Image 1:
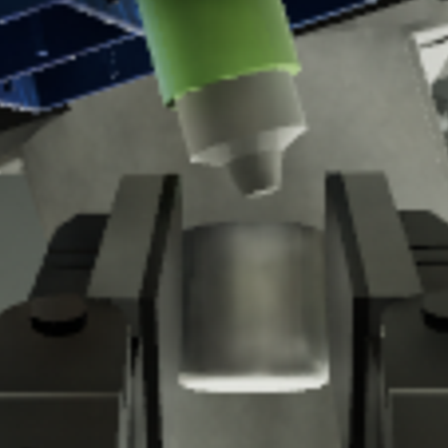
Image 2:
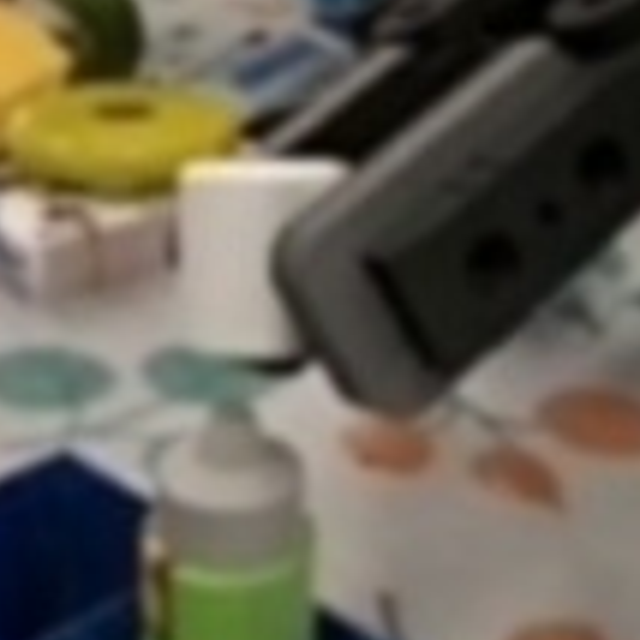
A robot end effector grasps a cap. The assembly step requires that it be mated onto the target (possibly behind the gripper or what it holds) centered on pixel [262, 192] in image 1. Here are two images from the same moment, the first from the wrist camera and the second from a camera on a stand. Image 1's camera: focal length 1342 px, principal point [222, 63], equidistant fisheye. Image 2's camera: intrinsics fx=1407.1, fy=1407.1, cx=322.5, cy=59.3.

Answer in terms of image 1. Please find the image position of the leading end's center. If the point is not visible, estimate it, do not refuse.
[252, 235]

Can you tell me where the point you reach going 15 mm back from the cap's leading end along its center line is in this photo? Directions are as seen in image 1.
[253, 358]

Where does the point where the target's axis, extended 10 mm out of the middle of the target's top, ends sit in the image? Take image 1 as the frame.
[283, 269]

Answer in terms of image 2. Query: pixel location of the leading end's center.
[264, 343]

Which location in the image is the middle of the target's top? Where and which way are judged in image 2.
[231, 410]

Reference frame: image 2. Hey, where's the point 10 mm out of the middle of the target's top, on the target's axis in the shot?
[233, 320]

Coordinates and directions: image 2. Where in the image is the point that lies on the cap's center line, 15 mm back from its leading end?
[266, 197]

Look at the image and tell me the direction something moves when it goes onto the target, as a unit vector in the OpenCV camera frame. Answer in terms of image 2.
[-0.03, 0.96, 0.27]

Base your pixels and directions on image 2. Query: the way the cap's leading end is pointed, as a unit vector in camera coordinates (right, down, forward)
[-0.01, 1.00, -0.03]

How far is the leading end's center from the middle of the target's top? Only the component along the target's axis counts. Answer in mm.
5.1 mm

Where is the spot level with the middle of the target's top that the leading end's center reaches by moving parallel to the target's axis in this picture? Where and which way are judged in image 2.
[263, 387]

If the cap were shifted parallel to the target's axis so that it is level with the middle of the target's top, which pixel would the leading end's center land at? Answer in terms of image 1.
[241, 194]

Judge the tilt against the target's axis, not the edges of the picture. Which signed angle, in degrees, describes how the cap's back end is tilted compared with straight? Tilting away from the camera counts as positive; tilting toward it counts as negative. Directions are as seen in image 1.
-8.4°

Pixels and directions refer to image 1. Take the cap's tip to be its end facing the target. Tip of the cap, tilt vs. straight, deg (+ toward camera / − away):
-8.4°

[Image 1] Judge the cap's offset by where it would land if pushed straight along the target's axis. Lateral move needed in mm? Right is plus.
2.5 mm

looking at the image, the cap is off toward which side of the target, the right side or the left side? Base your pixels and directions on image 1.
the left side

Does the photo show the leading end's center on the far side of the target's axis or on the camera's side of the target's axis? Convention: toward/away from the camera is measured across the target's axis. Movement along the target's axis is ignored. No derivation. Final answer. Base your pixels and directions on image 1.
camera's side

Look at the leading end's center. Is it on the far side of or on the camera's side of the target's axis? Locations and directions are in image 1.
camera's side

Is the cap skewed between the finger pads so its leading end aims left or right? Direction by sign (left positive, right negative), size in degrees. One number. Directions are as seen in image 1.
-0.2

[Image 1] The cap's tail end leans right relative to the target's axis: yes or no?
no

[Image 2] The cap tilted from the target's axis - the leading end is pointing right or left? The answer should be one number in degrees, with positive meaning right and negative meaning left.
0.4
